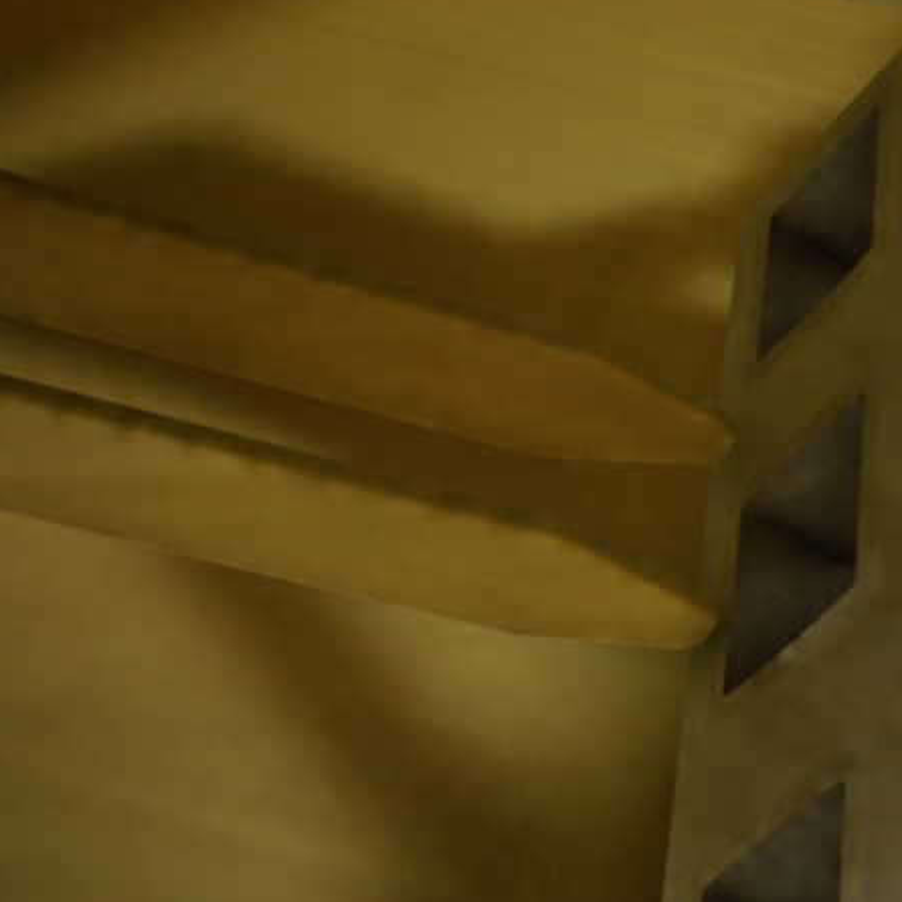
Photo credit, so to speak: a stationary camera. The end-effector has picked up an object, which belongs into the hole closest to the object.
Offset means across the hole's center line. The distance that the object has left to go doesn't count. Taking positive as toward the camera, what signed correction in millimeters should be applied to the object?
+13 mm

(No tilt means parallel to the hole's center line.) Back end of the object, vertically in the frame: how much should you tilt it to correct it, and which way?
13°, up

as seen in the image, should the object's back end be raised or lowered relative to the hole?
it should be raised.

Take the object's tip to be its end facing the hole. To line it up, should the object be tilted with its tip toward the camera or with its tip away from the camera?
Tilt it 7° with its tip away from the camera.
